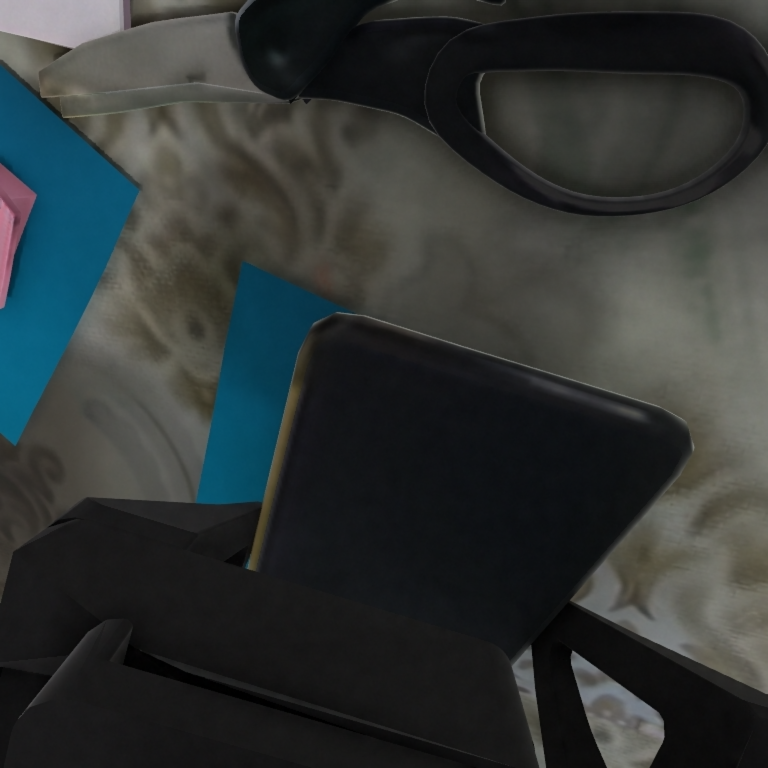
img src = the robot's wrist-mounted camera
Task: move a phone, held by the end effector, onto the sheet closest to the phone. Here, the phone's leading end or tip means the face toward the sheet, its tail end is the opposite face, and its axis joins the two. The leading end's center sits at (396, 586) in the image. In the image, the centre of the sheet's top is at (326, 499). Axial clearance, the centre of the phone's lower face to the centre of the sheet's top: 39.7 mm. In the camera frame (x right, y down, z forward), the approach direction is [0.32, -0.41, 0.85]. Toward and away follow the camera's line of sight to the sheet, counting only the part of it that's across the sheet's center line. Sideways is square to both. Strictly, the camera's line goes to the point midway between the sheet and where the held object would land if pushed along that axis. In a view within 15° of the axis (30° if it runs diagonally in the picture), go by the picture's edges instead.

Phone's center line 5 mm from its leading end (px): (394, 601)
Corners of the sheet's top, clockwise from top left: (240, 259), (548, 400), (391, 680), (180, 564)
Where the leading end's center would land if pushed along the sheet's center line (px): (431, 506)
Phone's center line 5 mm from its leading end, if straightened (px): (390, 598)

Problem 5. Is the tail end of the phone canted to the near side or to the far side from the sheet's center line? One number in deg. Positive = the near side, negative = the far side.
-3

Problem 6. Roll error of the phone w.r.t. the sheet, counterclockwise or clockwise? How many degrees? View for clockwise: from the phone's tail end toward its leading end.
Counterclockwise, 1 degree

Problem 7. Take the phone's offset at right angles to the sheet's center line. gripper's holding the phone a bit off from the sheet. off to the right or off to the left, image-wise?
to the right

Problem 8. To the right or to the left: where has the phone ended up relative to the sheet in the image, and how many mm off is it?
To the right, 34 mm

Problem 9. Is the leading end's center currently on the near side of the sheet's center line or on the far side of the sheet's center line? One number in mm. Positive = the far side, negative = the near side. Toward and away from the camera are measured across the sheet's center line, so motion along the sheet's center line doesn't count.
-22
